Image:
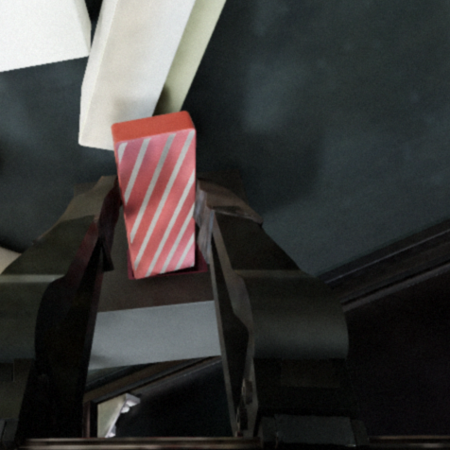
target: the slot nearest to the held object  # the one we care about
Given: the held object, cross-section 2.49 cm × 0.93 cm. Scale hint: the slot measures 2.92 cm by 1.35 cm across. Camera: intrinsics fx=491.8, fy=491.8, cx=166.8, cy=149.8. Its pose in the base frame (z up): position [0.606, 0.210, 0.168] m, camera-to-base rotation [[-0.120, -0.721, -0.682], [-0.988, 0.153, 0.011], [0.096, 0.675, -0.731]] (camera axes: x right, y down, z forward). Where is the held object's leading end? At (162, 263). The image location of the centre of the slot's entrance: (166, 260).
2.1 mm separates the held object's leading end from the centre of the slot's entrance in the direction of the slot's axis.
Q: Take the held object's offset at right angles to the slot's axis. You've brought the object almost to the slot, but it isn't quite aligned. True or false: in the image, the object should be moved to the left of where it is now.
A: False

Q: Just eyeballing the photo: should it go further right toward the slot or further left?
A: It should go further right.

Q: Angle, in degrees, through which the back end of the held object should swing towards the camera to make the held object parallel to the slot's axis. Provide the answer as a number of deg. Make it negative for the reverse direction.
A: -1.2

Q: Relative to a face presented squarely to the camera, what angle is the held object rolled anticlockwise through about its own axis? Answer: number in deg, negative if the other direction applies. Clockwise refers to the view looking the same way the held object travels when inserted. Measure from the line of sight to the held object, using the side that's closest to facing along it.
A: 9.4

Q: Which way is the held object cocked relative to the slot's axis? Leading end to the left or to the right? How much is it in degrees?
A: Right, 0.3 deg

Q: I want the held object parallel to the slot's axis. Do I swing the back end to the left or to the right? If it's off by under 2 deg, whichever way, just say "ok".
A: ok

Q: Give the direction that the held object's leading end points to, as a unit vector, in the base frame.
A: [-1.00, 0.08, -0.02]

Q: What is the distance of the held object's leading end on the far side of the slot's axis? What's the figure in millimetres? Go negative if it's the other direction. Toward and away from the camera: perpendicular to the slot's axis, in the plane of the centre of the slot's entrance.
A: -3.1

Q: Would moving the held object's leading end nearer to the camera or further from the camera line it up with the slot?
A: Further

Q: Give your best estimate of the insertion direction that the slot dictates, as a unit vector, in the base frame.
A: [-1.00, 0.09, 0.00]

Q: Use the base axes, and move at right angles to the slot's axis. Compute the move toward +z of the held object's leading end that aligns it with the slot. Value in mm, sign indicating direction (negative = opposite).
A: -3.0

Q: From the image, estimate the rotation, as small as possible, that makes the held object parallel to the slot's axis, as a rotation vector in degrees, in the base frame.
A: [0, 1, 0]

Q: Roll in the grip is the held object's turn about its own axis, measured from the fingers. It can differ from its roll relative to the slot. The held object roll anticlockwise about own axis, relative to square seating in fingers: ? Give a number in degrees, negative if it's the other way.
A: 13.1

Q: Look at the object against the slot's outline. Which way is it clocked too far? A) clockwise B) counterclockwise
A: B

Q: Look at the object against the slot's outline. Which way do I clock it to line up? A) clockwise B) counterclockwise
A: A
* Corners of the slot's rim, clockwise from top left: (131, 250), (198, 243), (203, 270), (132, 277)
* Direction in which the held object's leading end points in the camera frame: [0.03, 0.72, 0.70]
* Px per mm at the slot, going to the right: 2.4
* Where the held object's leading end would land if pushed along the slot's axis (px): (162, 266)
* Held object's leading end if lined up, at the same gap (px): (166, 257)
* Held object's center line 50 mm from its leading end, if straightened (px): (157, 179)
